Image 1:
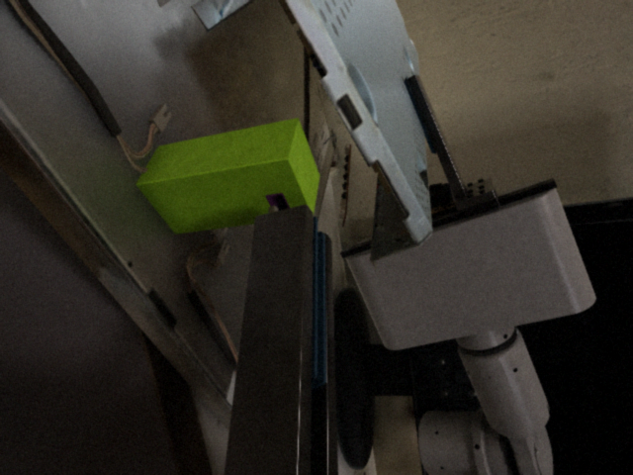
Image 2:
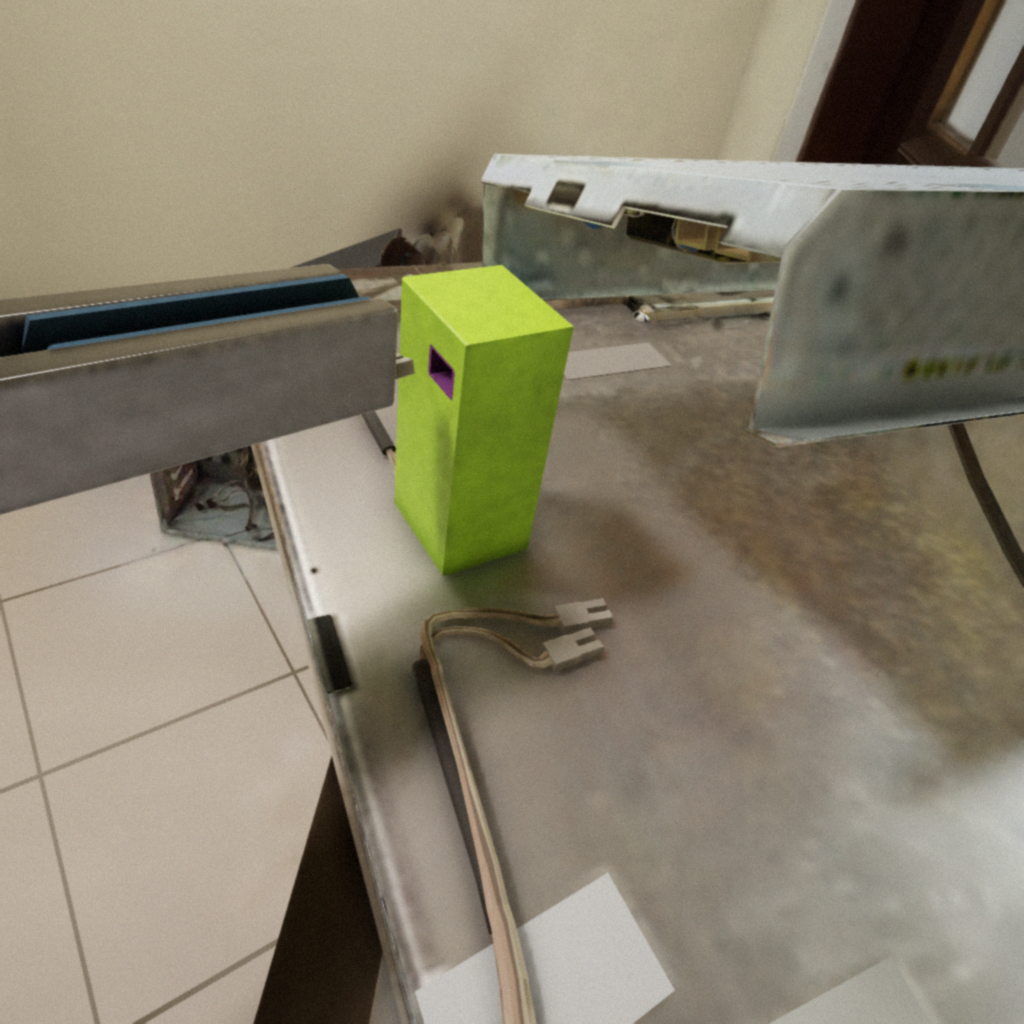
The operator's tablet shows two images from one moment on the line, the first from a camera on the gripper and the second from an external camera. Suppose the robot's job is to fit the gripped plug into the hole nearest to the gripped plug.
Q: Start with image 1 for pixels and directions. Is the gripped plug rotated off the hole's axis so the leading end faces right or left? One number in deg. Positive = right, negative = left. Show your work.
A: Leading end at [276, 210]
10 mm back along its center line: [273, 232]
If it were straight, that would be at [271, 230]
The difference has a component of 1.8 px right
At about 2.78 px/mm, that's 1.8 / 2.78 = 0.6 mm
Its tail end leans asin(0.6 / 10) = 3° that way, so its leading end points left
Answer: -3
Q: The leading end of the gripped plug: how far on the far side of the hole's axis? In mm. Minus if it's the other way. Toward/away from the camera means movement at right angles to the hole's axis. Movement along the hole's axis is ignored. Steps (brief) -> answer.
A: Image 1: leading end at [276, 210], hole at [279, 204]
Image 2: leading end at [405, 363], hole at [441, 372]
Let g be the gap along the axis, d the offset away from image 1's camera, and s the offset to the right in image 1
s ≈ -0.2 mm
In image 1 it looks 2.4 mm out along the axis: 0.72 g + 0.69 d = 2.4
In image 2 it looks 6.7 mm out along the axis: 0.91 g - 0.17 d - 0.38 s = 6.7
Solving: g = 6.6 mm, d = -3.4 mm
Answer: -3.4
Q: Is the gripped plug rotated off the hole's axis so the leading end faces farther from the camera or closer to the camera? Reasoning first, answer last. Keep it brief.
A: If it were straight, the gripped plug would be seen about 47° from end-on
It's seen about 55° from end-on
Its tail end leans 55 - 47 = 8° farther from the camera, so its leading end points closer to the camera
Answer: Closer
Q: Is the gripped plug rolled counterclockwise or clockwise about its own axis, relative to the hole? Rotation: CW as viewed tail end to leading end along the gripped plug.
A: Counterclockwise
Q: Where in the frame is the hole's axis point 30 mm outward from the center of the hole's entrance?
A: [263, 265]
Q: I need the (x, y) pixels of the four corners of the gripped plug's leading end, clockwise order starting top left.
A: [268, 207], [275, 204], [285, 213], [278, 216]
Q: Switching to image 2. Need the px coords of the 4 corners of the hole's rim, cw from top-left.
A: [431, 347], [452, 371], [450, 396], [430, 373]
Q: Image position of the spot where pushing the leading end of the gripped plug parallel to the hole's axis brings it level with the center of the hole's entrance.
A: [434, 358]
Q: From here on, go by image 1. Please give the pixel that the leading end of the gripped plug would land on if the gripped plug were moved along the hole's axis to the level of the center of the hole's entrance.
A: [279, 198]
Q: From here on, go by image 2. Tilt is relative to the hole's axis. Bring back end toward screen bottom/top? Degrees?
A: Toward screen top, 5°
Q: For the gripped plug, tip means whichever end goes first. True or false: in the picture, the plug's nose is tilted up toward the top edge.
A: True
